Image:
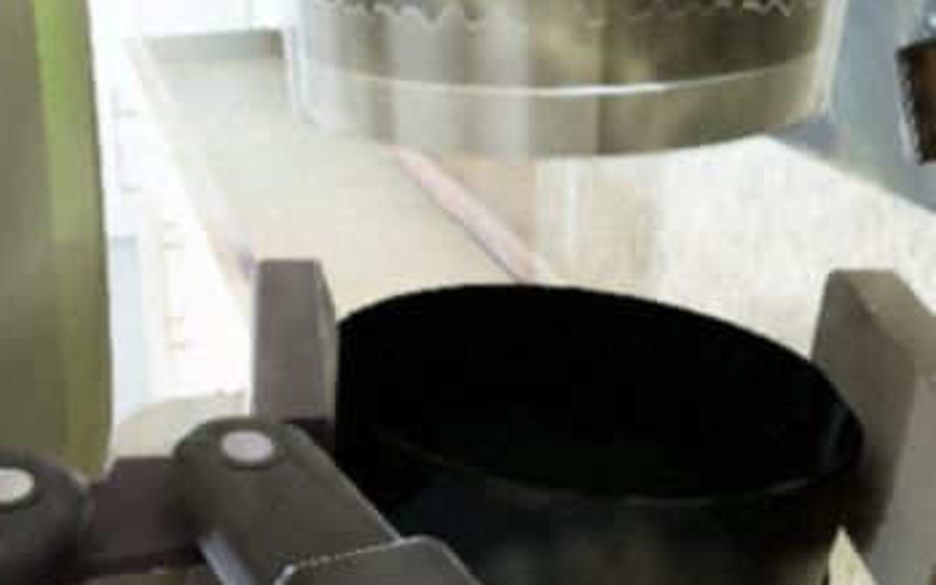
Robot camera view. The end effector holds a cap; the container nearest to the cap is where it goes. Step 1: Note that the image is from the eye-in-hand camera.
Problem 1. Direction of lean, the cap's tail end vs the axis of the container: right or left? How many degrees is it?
left, 6.7°
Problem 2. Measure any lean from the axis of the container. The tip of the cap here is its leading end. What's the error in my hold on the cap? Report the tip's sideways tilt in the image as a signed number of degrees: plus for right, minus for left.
6.7°
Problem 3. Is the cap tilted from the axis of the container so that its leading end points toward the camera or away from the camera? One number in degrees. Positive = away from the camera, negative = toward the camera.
-1.1
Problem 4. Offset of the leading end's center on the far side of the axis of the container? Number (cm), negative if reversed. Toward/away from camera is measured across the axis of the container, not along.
0.24
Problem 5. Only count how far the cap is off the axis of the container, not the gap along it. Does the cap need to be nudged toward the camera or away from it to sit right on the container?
Toward it
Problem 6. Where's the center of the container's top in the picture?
(551, 99)
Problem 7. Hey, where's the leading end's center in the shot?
(581, 377)
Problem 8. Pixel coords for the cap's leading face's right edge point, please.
(863, 412)
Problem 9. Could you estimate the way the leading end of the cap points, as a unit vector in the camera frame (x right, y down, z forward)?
[0.05, -0.91, -0.42]
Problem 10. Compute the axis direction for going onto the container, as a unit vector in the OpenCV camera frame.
[-0.06, -0.92, -0.38]
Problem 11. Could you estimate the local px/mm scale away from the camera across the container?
2.3
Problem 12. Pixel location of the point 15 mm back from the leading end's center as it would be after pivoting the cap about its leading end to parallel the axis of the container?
(577, 510)
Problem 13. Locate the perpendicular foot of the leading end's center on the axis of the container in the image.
(546, 385)
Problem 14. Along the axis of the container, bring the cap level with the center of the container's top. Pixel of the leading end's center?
(588, 93)
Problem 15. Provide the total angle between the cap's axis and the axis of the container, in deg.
6.8°
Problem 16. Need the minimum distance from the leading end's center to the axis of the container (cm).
0.42 cm
